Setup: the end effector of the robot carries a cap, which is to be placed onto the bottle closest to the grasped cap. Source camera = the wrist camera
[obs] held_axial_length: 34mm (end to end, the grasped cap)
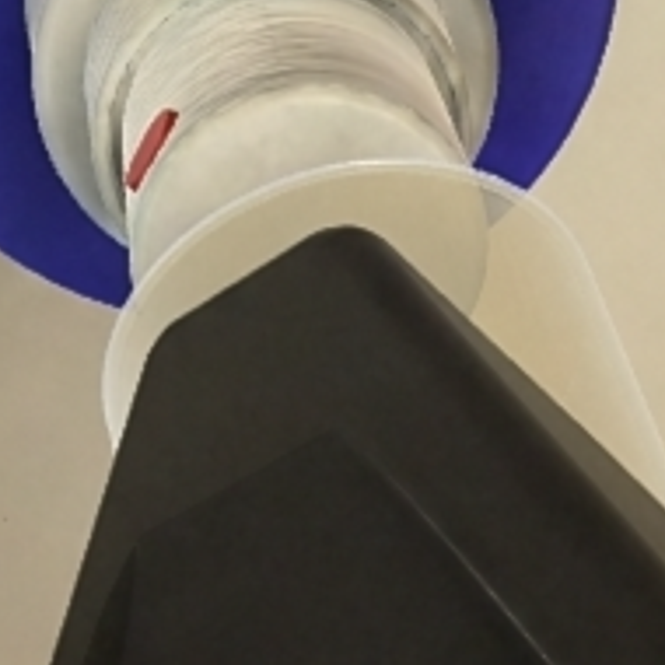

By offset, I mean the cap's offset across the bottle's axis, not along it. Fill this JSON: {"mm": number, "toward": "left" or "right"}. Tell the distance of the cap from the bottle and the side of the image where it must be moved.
{"mm": 0.7, "toward": "left"}
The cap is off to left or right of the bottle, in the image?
Right
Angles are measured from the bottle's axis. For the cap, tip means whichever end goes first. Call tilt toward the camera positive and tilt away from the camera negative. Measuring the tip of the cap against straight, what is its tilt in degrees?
+17°
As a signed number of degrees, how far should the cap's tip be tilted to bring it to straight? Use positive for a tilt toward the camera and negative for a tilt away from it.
-17°
